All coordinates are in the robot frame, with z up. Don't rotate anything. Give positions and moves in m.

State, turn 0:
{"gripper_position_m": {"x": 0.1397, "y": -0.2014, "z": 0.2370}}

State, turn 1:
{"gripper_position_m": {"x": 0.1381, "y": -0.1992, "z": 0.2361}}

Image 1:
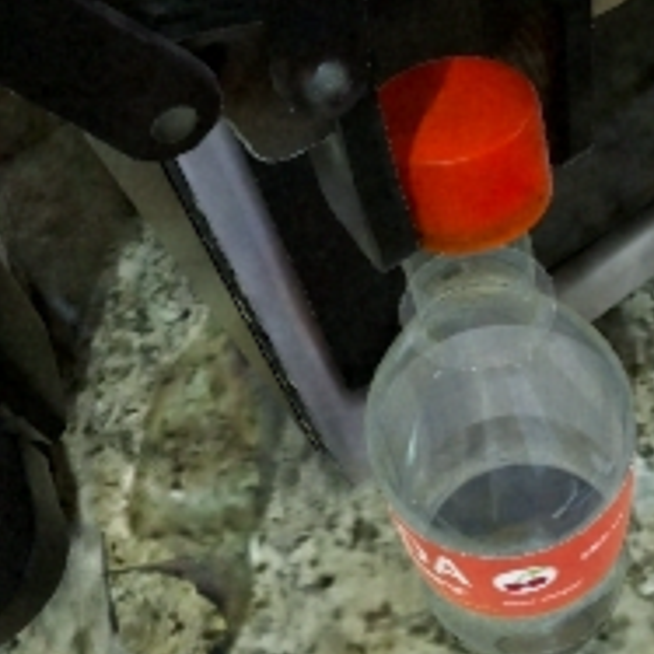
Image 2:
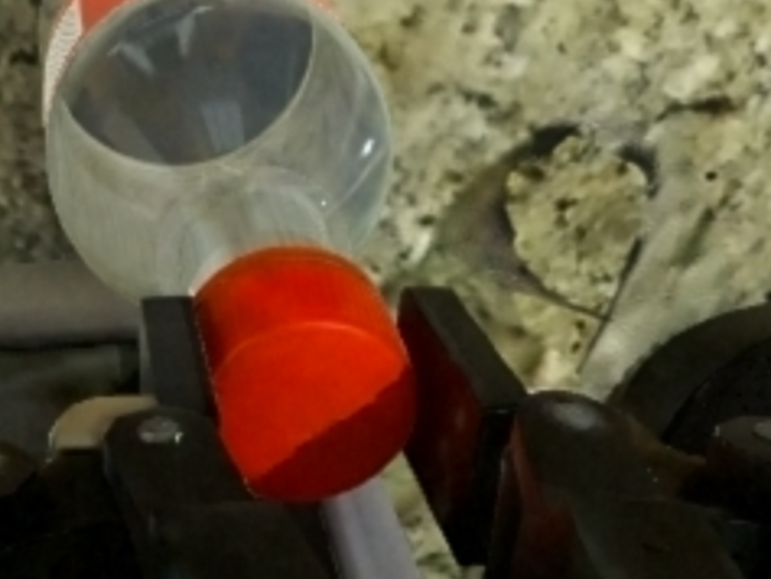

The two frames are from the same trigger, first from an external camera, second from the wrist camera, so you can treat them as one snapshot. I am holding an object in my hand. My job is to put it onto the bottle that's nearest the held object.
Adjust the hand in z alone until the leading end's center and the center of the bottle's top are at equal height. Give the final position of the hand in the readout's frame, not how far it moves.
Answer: {"x": 0.1381, "y": -0.1992, "z": 0.2015}
